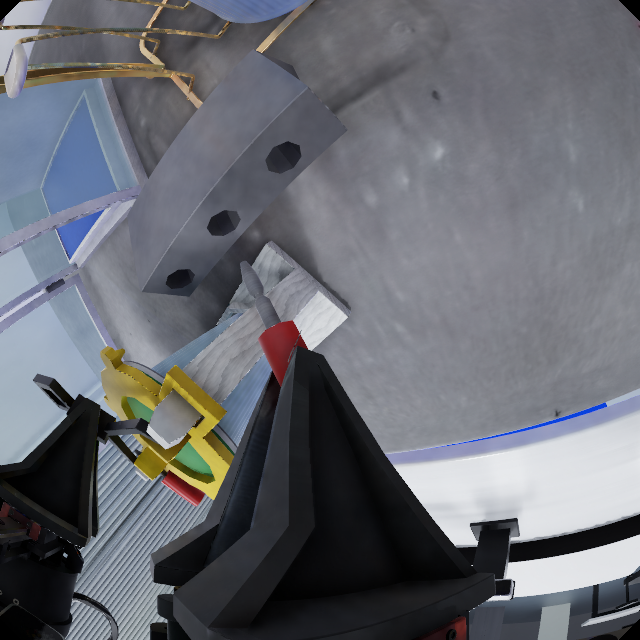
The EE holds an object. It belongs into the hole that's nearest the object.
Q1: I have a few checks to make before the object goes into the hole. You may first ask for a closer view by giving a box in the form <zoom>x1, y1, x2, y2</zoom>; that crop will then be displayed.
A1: <zoom>180, 80, 450, 350</zoom>
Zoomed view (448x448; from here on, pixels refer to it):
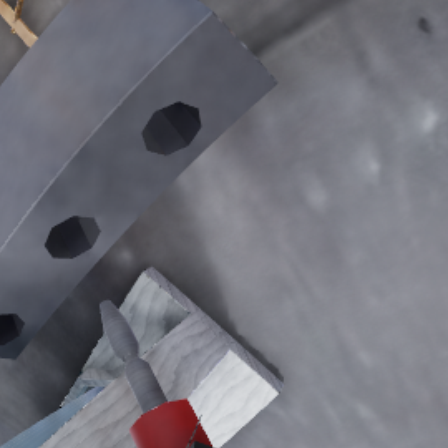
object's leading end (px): x=104, y=302
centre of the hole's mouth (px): x=72, y=238
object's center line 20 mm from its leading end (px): x=137, y=370
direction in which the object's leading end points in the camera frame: [-0.47, -0.83, 0.29]
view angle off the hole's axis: 47°
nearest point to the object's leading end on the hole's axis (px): x=105, y=308
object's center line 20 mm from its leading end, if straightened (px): x=137, y=369
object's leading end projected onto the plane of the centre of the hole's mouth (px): x=71, y=231

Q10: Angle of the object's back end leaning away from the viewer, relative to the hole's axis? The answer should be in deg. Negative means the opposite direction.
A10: +1

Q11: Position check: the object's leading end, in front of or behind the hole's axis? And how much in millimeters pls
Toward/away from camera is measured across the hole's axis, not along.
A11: in front, 3 mm

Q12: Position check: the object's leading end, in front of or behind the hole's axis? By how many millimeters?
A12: in front, 3 mm
